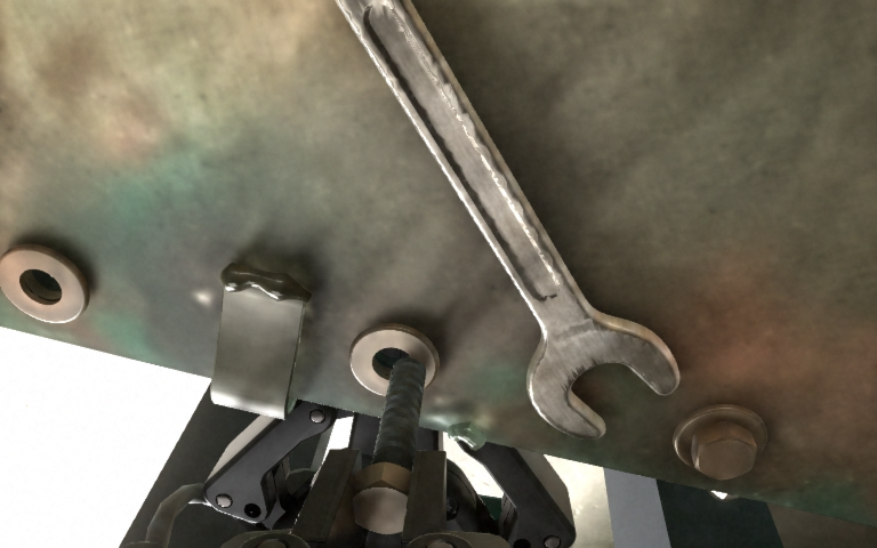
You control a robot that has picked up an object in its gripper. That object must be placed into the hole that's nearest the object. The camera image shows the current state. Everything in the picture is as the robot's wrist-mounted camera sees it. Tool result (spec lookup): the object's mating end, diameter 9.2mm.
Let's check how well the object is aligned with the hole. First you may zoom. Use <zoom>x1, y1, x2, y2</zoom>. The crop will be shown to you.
<zoom>330, 310, 480, 460</zoom>
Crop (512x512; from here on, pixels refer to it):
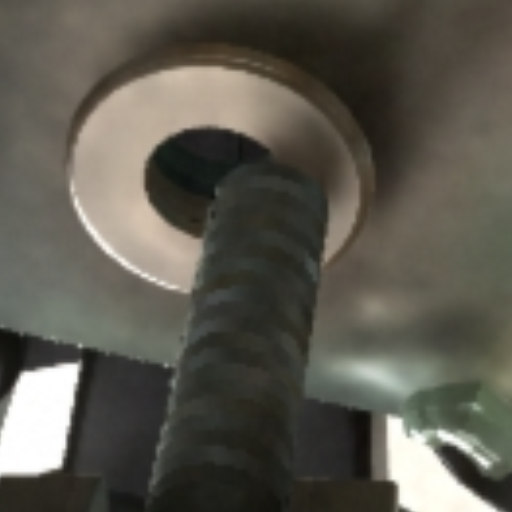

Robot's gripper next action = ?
Shift the object 4.4 mm left. Then push it straight in.

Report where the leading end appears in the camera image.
(271, 202)

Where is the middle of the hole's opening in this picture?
(215, 184)

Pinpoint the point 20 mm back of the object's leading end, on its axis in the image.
(238, 383)

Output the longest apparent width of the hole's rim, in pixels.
147

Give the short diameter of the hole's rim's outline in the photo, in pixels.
113

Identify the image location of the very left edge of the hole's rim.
(143, 169)

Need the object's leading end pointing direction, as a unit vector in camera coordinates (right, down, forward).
[0.08, -0.52, 0.85]

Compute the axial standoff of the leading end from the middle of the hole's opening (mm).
0.4

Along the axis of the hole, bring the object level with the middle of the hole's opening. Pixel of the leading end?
(271, 199)

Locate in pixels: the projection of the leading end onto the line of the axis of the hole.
(215, 187)
